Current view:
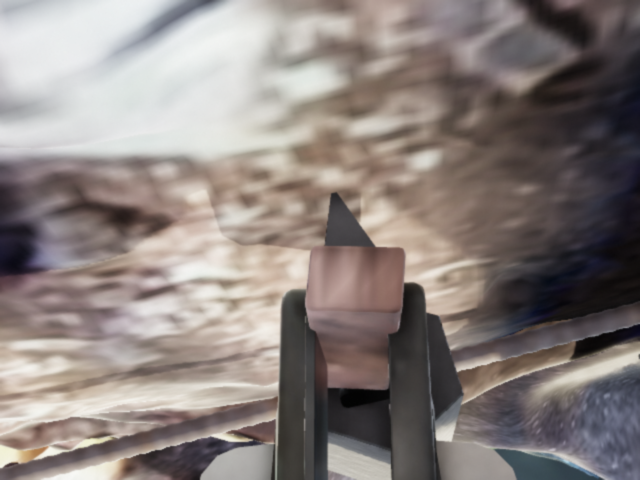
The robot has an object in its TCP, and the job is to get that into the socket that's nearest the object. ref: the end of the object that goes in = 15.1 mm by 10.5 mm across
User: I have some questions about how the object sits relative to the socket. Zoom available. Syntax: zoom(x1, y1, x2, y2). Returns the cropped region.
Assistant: zoom(230, 190, 480, 440)
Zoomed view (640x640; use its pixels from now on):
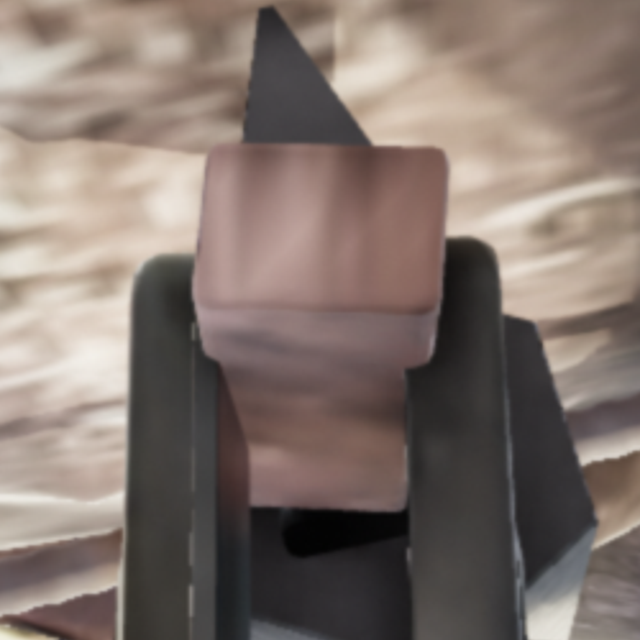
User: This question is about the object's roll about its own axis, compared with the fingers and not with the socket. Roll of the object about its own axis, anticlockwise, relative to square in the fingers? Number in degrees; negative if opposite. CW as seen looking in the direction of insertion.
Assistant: -4
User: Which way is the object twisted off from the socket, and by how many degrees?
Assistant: Clockwise, 15°
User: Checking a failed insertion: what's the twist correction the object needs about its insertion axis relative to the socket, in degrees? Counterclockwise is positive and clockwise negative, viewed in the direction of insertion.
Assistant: 15°
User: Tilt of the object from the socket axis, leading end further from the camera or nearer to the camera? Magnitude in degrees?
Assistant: Further, 8°
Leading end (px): (322, 452)
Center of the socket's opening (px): (380, 456)
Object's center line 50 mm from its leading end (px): (310, 241)
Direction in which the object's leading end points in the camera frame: [0.06, 0.41, 0.91]
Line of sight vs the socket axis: 22°
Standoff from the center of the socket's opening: 2.6 mm
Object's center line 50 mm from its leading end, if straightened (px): (294, 143)
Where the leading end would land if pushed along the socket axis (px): (323, 463)
